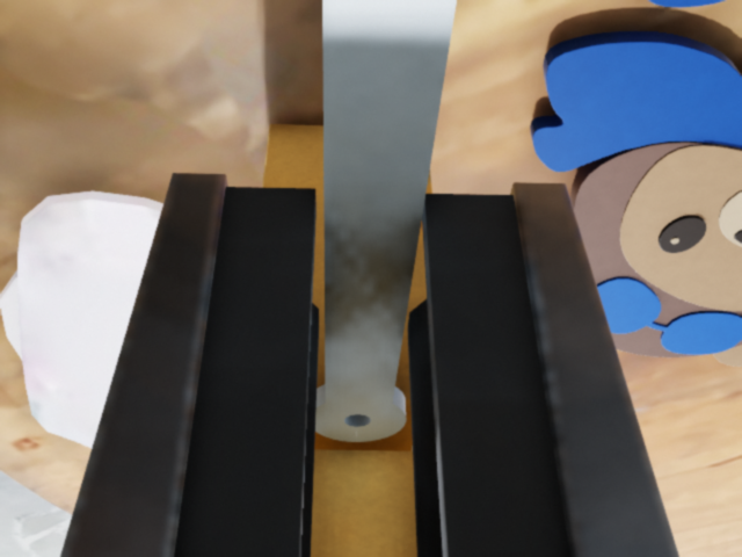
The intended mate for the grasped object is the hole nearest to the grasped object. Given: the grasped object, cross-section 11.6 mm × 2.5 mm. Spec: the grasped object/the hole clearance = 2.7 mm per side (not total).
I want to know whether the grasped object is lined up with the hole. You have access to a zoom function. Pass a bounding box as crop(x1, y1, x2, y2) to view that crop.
crop(170, 97, 630, 557)
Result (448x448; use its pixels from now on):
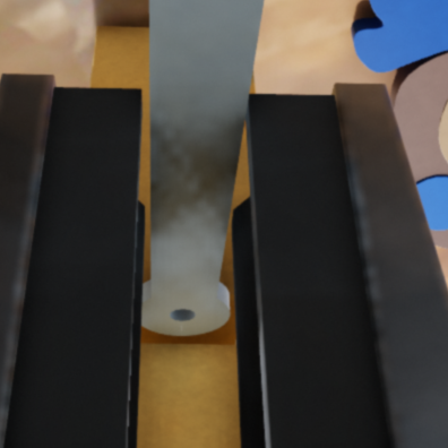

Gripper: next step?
Swing the grasped object's rear end 7 degrees away from the camera, pivoting on its leading end. Move the grasped object 2.9 mm away from the camera. Then slide it straight in.

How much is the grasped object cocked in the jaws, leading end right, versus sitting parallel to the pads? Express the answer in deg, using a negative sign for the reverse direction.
-1
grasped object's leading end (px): (180, 326)
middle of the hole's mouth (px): (180, 317)
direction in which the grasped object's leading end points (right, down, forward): [-0.05, 0.60, 0.80]
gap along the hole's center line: 2.3 mm
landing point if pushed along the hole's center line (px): (180, 336)
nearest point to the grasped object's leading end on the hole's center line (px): (181, 308)
